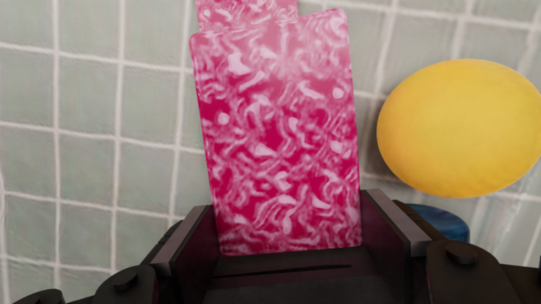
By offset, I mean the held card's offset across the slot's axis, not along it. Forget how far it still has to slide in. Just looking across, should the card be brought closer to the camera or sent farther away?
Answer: closer

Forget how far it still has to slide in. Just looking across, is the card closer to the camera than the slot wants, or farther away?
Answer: farther away

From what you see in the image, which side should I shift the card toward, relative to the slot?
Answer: The left

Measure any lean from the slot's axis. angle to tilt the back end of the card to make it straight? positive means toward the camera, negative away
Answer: +2°
